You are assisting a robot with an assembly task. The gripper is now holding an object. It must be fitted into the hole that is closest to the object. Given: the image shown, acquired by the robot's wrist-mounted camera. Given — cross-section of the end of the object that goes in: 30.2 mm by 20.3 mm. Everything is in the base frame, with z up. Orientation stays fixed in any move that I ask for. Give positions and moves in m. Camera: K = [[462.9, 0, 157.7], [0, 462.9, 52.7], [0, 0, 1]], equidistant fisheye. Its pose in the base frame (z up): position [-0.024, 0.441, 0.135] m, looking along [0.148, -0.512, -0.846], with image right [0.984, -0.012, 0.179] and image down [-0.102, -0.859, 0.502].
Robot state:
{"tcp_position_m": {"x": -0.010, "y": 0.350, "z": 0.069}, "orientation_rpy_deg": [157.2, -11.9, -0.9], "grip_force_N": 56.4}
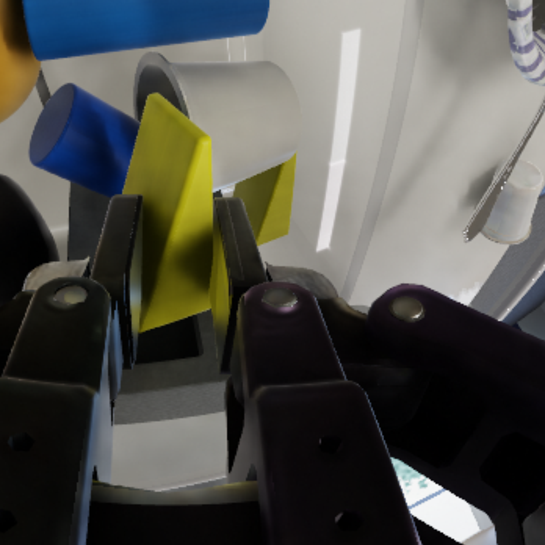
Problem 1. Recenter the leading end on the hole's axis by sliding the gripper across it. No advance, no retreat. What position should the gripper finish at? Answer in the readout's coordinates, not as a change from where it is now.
{"x": -0.011, "y": 0.350, "z": 0.069}
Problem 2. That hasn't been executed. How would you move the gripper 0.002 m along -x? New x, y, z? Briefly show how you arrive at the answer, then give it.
Now at {"x": -0.010, "y": 0.350, "z": 0.069}
Move by {"x": -0.002, "y": 0.000, "z": 0.000}
x: -0.010 - 0.002 = -0.012
y: 0.350 + 0.000 = 0.350
z: 0.069 + 0.000 = 0.069
Final answer: {"x": -0.012, "y": 0.350, "z": 0.069}
